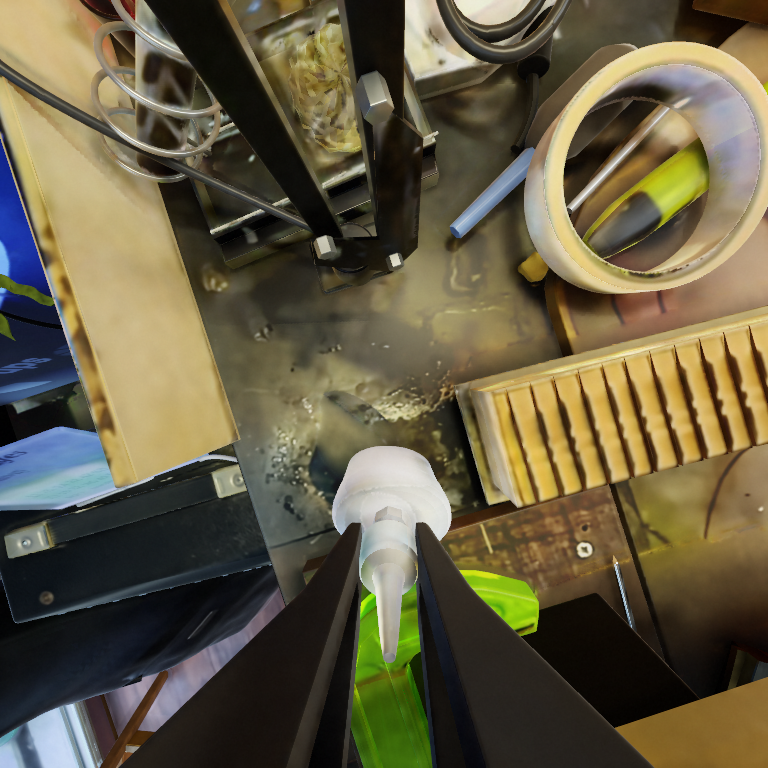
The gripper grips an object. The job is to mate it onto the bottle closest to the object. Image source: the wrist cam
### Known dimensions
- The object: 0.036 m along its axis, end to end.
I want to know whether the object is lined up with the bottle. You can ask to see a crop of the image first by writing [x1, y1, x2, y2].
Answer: [290, 480, 500, 690]
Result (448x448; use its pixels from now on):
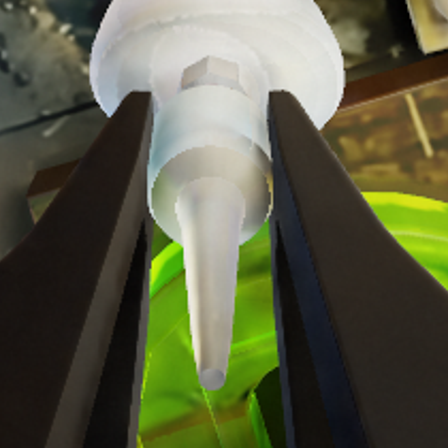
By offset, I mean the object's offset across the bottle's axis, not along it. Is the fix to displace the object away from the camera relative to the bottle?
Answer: Yes
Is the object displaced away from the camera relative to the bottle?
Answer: No
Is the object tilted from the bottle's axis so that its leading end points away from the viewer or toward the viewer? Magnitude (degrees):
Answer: toward, 10°
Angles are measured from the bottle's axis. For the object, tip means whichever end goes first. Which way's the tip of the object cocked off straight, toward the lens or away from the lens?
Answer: Toward
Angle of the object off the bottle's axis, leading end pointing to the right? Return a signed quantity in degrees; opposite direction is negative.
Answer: -1
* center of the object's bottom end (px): [210, 140]
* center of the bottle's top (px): [213, 112]
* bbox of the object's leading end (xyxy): [149, 85, 270, 194]
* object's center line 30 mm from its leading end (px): [211, 329]
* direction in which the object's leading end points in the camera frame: [0.01, -0.19, 0.98]
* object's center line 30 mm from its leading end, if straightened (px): [208, 280]
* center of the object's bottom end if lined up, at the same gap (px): [213, 160]
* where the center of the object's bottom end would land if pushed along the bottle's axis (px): [210, 95]
